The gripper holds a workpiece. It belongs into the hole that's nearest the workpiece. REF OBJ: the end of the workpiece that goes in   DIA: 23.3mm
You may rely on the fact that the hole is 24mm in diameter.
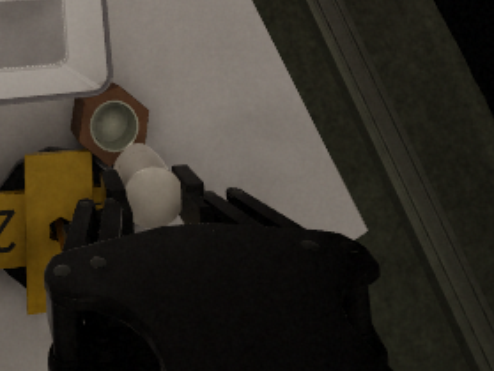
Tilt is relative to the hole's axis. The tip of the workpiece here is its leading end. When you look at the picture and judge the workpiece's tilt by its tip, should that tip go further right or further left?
The tip should go further left.
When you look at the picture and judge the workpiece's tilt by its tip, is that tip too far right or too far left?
The tip is too far right.
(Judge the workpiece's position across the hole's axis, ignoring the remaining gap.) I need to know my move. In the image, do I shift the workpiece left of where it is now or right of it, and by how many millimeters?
Left of it, 6.7 mm
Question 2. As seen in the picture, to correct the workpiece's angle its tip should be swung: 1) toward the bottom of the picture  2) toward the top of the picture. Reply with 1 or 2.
1
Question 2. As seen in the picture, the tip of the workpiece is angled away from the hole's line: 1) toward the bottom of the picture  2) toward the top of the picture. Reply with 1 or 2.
2
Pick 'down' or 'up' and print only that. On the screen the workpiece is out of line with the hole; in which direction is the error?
down
